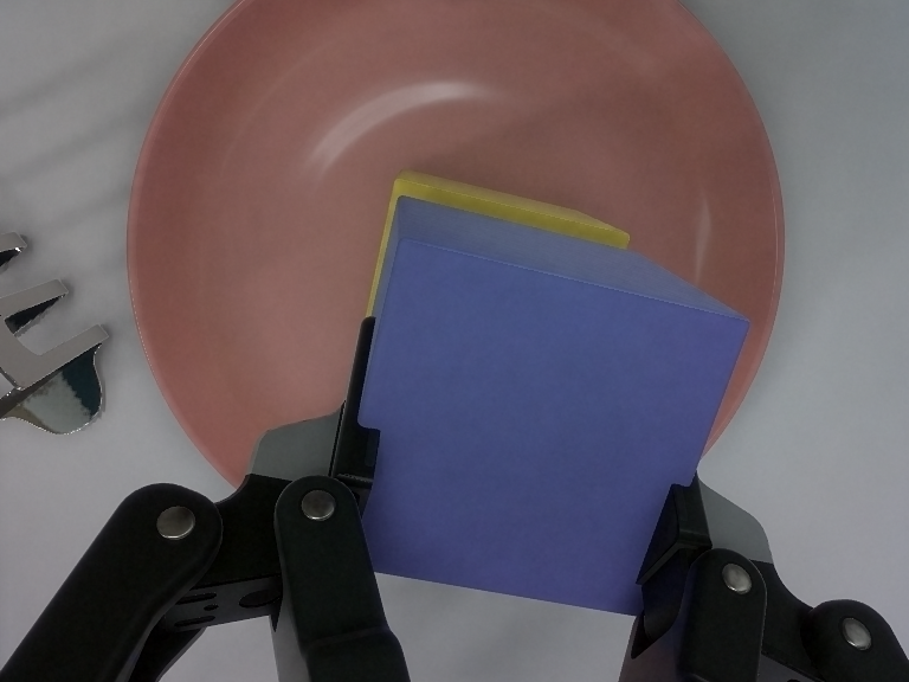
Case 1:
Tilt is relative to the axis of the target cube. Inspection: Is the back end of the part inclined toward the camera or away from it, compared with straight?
The back end is inclined 3° away from the camera.
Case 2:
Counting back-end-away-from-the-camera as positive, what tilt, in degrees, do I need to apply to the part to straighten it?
-3 degrees
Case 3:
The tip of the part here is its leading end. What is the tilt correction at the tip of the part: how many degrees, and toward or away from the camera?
3° away from the camera
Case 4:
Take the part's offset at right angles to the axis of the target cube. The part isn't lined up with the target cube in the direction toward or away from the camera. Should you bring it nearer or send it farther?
Nearer
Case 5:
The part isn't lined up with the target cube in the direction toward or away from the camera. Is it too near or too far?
Too far
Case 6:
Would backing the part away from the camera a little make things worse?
Yes
